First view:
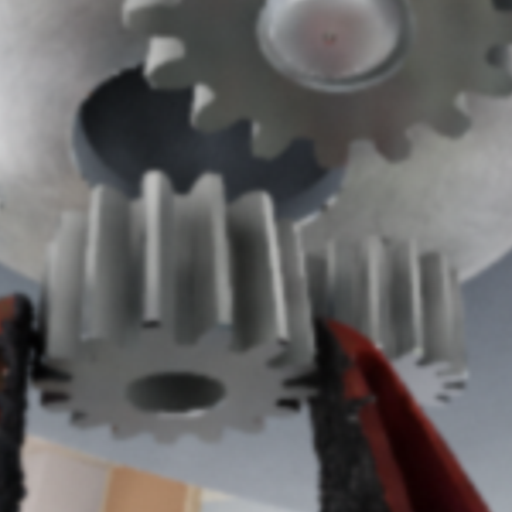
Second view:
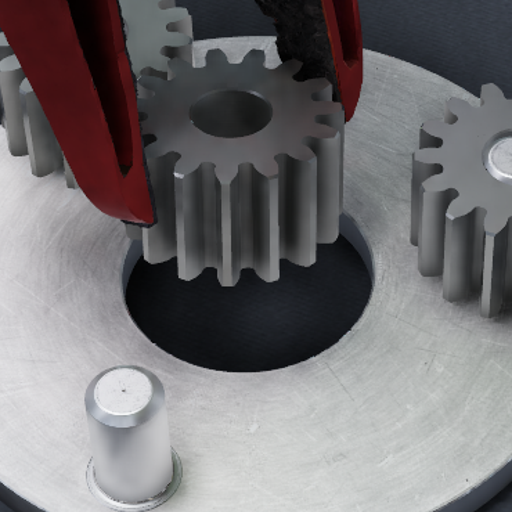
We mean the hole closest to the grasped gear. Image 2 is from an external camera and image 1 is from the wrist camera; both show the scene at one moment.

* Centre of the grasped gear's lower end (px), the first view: [174, 257]
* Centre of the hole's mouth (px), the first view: [207, 162]
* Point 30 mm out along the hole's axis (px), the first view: [190, 308]
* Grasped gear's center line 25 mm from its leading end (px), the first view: [175, 395]
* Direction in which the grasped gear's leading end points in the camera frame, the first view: [0.05, -0.82, 0.57]
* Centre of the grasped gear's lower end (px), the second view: [233, 216]
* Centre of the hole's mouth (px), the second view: [247, 272]
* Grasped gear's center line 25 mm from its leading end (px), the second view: [230, 113]
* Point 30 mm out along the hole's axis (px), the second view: [241, 170]
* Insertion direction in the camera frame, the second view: [0.06, 0.65, 0.76]
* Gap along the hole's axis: 20.5 mm
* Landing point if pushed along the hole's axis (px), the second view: [237, 284]
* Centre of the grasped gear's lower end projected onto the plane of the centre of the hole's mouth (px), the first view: [187, 162]
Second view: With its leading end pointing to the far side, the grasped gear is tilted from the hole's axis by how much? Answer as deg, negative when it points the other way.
-9
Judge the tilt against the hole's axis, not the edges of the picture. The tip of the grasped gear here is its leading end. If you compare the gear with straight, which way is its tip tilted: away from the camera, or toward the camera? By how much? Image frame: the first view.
Away from the camera, 5 degrees
